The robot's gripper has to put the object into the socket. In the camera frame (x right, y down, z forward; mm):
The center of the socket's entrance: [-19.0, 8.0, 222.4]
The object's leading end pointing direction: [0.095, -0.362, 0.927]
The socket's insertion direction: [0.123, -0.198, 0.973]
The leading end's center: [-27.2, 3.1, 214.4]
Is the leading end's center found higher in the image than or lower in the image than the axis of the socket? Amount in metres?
Higher, 0.0063 m
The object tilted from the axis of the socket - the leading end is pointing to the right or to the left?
Left
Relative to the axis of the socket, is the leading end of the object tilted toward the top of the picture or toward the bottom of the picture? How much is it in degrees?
Up, 9.8 degrees
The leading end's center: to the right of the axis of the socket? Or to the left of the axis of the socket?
Left
